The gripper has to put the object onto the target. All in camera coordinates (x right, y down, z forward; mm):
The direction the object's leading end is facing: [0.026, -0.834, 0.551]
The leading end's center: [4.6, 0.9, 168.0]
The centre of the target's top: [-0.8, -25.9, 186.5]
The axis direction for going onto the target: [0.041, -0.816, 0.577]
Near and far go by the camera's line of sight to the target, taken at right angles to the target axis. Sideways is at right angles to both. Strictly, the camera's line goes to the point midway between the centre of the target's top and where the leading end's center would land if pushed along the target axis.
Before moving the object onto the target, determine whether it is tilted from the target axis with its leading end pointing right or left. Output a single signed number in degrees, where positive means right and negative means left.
-0.9
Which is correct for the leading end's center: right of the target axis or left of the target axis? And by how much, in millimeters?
7 mm right
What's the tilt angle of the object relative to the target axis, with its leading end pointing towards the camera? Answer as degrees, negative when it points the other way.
1.8
